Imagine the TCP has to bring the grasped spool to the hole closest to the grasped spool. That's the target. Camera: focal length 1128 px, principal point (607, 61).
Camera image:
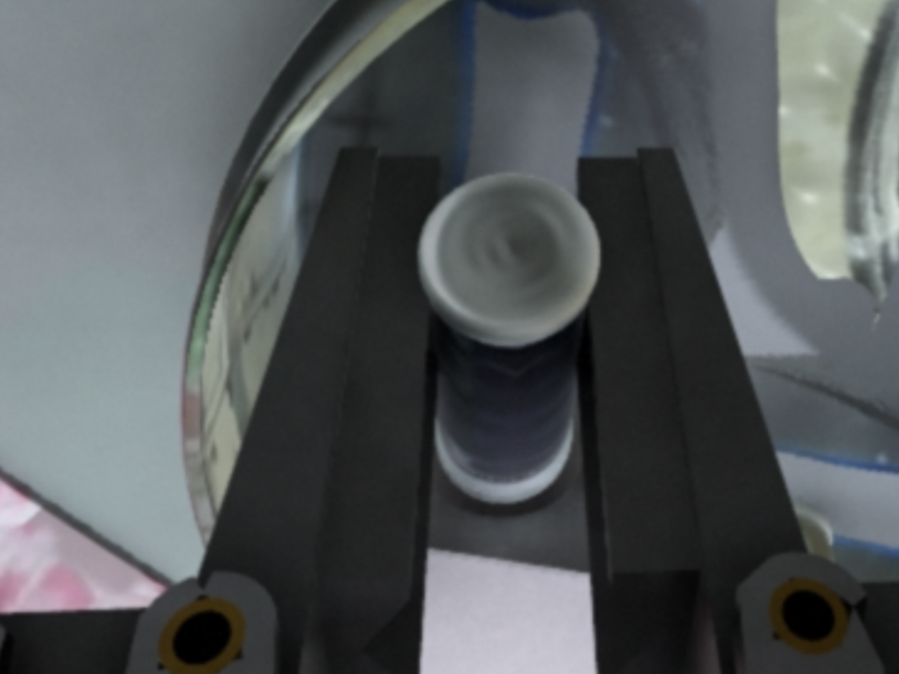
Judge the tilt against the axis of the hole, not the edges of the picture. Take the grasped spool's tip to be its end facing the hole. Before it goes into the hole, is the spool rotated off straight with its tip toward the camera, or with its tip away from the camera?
It's rotated with its tip away from the camera.

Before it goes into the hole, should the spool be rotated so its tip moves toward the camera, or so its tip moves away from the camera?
It should be rotated so its tip moves toward the camera.
